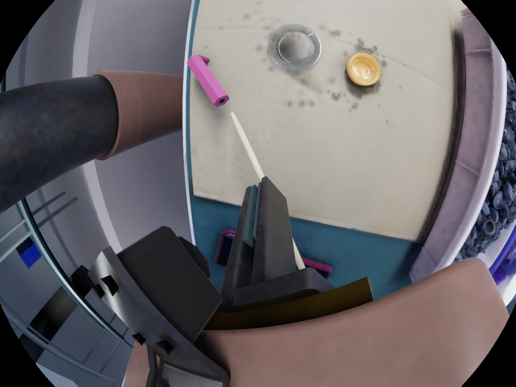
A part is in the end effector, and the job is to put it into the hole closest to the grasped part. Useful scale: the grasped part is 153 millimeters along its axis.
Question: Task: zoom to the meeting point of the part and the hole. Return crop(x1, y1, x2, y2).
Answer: crop(190, 60, 290, 160)
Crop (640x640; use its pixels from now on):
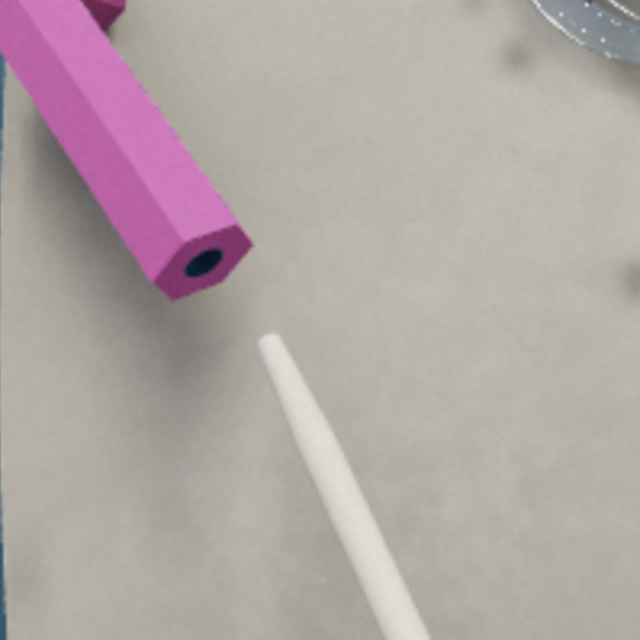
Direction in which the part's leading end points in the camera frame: [-0.38, -0.89, 0.26]
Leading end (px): (267, 340)
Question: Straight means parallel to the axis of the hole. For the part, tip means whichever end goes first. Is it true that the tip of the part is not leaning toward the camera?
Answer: Yes
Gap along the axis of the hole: 17.6 mm
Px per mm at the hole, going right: 7.4
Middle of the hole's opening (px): (203, 263)
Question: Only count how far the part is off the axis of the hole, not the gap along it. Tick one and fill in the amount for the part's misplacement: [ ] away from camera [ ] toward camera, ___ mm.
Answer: Toward camera, 4.9 mm
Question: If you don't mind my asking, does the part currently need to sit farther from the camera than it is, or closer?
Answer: farther
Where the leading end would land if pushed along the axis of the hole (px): (202, 243)
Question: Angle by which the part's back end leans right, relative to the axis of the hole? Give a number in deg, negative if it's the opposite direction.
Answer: -6
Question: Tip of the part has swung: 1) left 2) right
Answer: 2
